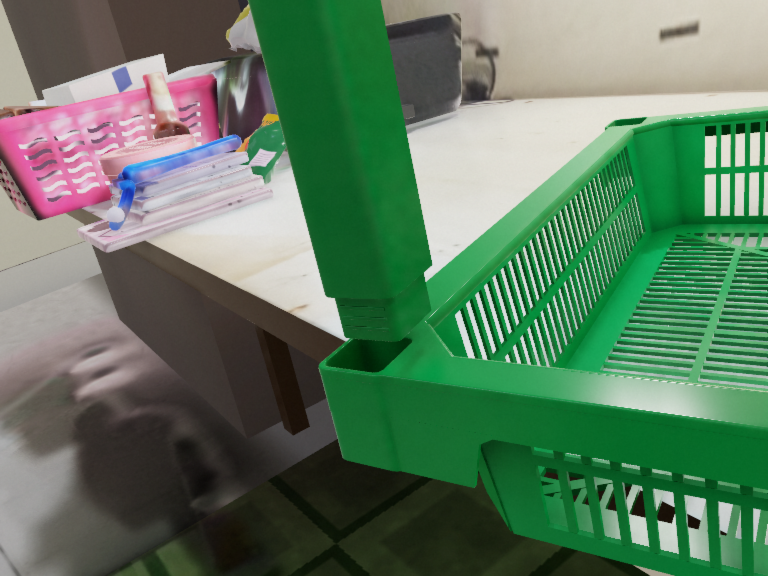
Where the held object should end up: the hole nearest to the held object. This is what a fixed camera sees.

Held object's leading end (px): [387, 324]
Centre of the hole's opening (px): [368, 352]
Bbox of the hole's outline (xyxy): [322, 334, 414, 373]
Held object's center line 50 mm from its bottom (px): [337, 108]
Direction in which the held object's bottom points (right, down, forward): [0.21, 0.91, 0.35]
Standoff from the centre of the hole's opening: 6.1 mm
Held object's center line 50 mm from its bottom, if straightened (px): [341, 108]
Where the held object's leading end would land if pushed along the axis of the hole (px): [392, 348]
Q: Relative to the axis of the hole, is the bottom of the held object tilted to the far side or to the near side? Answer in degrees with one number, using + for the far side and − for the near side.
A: 0
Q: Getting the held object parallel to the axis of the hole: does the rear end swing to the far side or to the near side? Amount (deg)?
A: 0 degrees
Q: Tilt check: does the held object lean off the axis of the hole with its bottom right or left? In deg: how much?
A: Right, 1 degree
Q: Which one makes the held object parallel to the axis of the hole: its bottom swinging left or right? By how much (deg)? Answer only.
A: Left, 1 degree
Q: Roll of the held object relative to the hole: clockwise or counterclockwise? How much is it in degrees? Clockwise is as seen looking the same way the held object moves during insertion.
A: Counterclockwise, 1 degree
